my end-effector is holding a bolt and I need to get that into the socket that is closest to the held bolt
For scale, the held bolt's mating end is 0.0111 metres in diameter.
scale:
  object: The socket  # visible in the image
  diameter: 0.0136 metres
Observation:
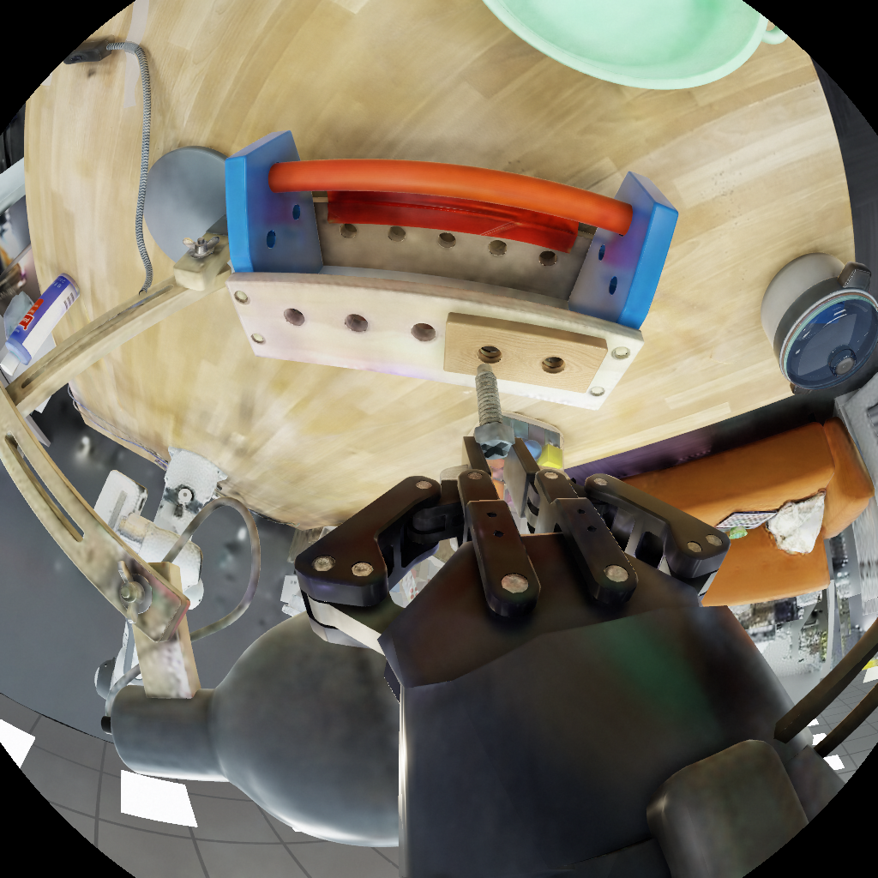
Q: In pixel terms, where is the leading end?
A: (484, 368)
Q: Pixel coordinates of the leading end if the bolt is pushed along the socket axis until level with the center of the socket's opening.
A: (485, 355)
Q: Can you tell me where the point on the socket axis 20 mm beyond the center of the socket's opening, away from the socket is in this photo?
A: (487, 382)
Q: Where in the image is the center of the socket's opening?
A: (489, 355)
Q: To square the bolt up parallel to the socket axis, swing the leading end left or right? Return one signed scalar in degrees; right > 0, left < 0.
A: +9.6
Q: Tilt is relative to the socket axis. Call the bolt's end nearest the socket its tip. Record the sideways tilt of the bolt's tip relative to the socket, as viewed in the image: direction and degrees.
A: Left, 9.6°
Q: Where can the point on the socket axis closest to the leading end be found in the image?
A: (488, 367)
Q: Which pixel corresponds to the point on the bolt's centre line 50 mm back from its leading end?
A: (493, 448)
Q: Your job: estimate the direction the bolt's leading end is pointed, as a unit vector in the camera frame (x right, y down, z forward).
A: [-0.02, -0.85, 0.52]
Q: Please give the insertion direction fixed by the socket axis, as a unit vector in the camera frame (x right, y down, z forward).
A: [0.15, -0.85, 0.50]
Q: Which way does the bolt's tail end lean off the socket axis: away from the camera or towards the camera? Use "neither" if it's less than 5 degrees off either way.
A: neither
